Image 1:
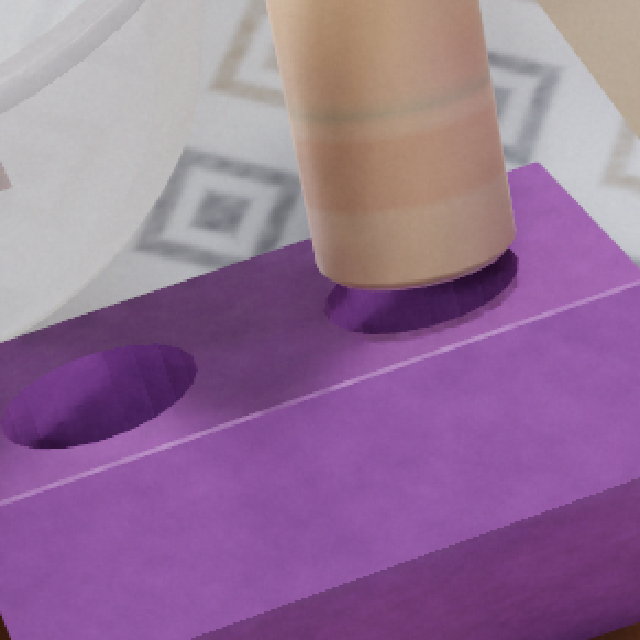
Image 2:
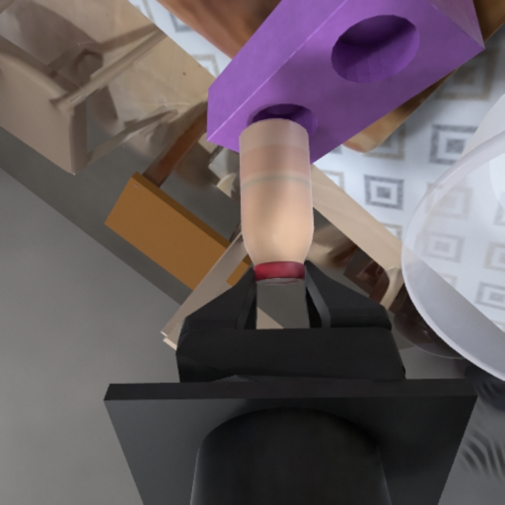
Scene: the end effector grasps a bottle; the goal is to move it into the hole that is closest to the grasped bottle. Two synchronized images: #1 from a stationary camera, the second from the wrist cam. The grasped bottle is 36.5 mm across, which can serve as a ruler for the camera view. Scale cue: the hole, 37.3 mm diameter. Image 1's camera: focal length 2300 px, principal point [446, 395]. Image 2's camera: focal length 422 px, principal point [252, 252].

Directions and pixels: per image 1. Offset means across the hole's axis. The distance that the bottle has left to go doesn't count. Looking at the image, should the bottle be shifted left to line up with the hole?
Yes

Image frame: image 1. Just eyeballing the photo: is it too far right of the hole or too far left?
It's too far right.

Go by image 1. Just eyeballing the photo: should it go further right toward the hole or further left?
It should go further left.

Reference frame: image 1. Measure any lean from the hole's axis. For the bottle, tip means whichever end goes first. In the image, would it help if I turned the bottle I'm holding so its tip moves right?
Yes

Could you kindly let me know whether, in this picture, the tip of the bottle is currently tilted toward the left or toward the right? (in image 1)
The tip is tilted toward the left.

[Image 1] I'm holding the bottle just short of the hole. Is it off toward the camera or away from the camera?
It's off toward the camera.

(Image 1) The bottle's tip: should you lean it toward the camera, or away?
away

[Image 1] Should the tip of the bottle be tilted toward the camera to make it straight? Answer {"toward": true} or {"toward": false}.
{"toward": false}
